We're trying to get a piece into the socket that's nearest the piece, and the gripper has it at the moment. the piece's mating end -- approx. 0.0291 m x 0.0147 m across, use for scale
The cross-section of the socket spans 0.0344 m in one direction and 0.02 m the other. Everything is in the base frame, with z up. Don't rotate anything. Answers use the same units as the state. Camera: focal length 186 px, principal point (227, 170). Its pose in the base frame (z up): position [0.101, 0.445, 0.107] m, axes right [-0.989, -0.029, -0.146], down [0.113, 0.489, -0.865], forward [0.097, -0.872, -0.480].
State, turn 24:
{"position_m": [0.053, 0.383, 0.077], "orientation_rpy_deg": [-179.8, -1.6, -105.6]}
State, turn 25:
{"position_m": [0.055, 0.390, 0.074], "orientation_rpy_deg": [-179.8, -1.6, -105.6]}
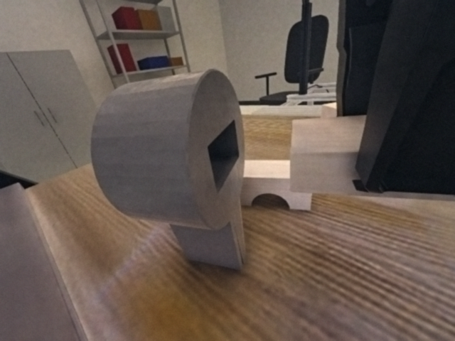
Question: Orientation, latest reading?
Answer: [-179.8, -1.6, -105.6]
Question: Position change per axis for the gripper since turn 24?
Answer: [0.002, 0.007, -0.003]
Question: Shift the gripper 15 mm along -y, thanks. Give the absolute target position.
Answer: [0.055, 0.375, 0.074]
